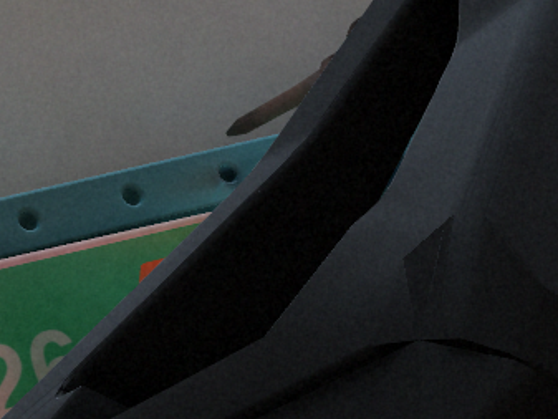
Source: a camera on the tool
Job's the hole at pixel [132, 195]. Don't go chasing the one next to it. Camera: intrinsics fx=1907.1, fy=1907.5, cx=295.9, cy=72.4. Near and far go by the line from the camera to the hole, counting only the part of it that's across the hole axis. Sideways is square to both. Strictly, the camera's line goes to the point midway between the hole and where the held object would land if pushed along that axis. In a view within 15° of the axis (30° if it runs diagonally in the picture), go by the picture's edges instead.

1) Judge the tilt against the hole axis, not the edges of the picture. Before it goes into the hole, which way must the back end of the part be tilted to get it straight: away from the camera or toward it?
The back end must be tilted 4° away from the camera.
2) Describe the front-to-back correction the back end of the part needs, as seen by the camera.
Leaning away from the camera
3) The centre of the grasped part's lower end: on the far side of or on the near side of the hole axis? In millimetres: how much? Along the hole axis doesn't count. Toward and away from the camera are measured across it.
Near side, 7 mm
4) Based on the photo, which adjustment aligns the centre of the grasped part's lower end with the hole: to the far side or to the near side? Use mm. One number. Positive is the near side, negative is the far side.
-7
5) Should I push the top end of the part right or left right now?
Left
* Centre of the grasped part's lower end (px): (228, 133)
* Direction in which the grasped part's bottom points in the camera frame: [-0.56, 0.32, 0.76]
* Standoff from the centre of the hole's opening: 31 mm
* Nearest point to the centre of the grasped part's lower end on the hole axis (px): (230, 73)
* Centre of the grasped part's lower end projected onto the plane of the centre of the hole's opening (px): (128, 253)
